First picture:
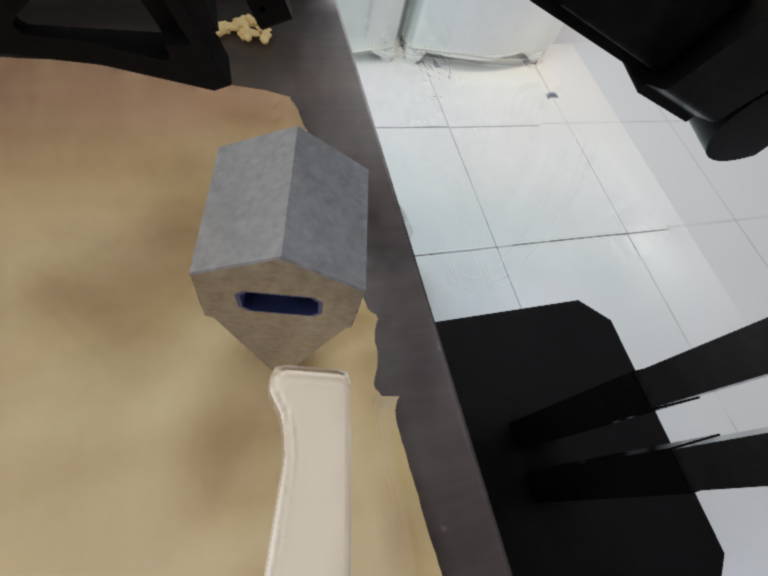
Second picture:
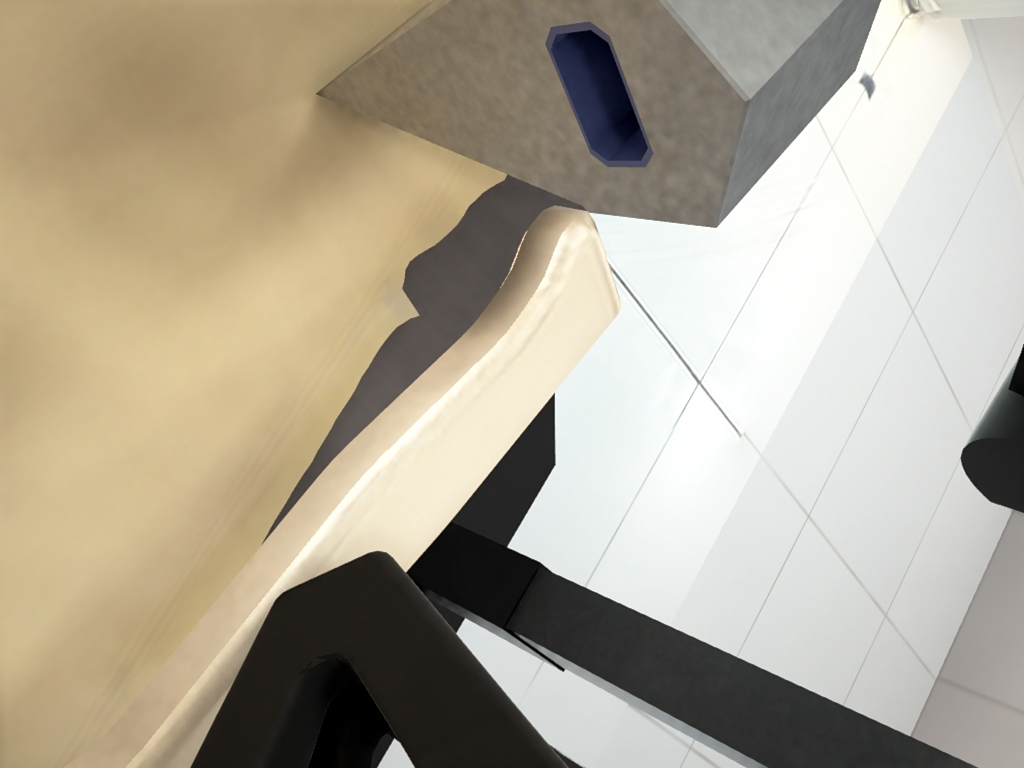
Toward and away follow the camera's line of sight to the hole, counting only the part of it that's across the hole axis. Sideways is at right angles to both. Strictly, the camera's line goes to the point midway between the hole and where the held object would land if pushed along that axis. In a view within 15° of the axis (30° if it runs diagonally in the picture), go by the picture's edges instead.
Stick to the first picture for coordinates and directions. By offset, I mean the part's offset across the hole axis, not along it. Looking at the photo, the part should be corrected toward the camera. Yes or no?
No

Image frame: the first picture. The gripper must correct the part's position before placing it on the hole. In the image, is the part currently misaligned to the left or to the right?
To the right
